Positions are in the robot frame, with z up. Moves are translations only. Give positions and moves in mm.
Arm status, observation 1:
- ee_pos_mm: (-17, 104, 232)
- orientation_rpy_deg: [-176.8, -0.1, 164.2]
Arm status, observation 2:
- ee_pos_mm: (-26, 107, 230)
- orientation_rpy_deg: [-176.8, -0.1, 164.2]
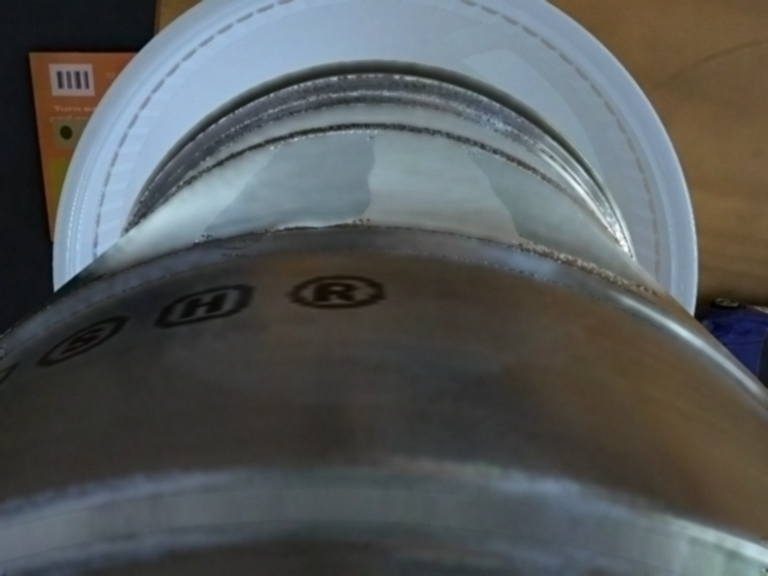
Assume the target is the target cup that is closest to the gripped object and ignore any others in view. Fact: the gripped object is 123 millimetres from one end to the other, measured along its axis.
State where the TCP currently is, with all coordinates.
(-26, 107, 230)
